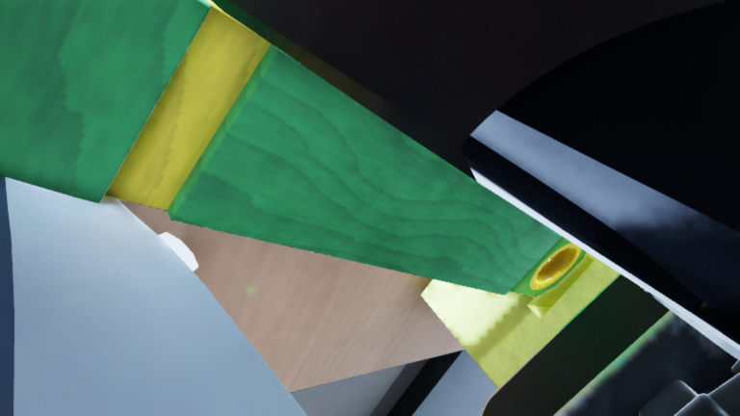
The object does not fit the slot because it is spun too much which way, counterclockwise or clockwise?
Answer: clockwise
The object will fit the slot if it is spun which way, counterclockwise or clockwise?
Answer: counterclockwise
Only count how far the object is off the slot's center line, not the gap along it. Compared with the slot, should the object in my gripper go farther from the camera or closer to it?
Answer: It should go farther from the camera.
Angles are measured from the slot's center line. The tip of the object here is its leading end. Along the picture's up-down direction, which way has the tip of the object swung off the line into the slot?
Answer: Downward
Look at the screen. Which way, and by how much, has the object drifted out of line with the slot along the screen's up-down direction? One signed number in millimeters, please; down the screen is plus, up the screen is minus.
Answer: -6.5 mm
